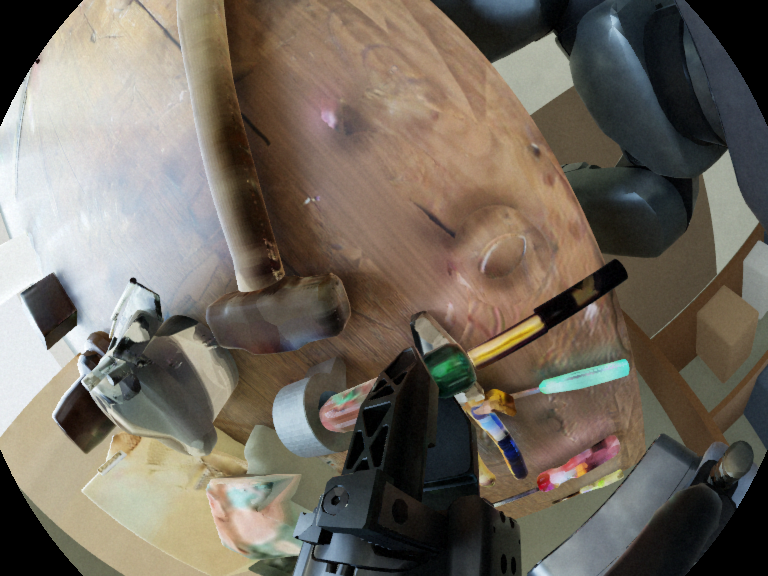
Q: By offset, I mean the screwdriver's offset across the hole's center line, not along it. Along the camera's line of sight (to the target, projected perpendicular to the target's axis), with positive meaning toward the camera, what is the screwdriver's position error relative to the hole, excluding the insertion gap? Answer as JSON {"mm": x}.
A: {"mm": 12.9}

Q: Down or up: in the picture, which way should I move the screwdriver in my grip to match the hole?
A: up

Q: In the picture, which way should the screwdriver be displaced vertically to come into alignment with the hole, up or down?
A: Up

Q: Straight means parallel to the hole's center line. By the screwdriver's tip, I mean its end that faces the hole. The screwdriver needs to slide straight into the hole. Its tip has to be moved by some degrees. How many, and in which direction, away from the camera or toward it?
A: 2 degrees, away from the camera.

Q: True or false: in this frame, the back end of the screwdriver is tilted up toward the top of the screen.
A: True
